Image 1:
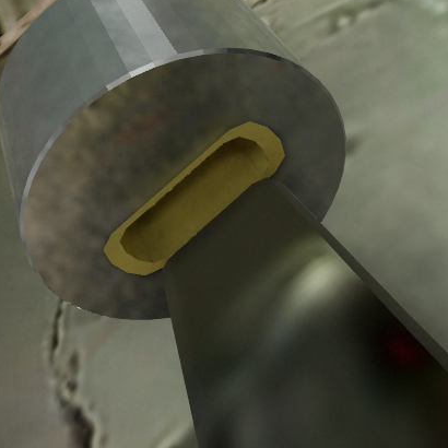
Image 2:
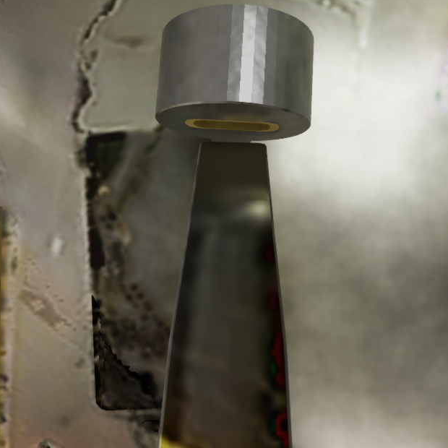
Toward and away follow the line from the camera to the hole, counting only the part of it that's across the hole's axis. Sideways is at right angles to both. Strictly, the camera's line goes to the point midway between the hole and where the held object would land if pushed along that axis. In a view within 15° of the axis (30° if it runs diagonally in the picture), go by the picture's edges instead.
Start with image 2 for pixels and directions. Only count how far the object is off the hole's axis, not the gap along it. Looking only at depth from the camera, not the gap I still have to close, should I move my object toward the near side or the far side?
Toward the near side.

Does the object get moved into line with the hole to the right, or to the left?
left

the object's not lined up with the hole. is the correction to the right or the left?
to the left

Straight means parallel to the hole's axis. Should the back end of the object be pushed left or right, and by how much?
Left, 2°

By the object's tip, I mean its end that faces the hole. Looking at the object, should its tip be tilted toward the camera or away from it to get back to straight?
toward

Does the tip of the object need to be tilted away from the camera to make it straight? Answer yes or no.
no
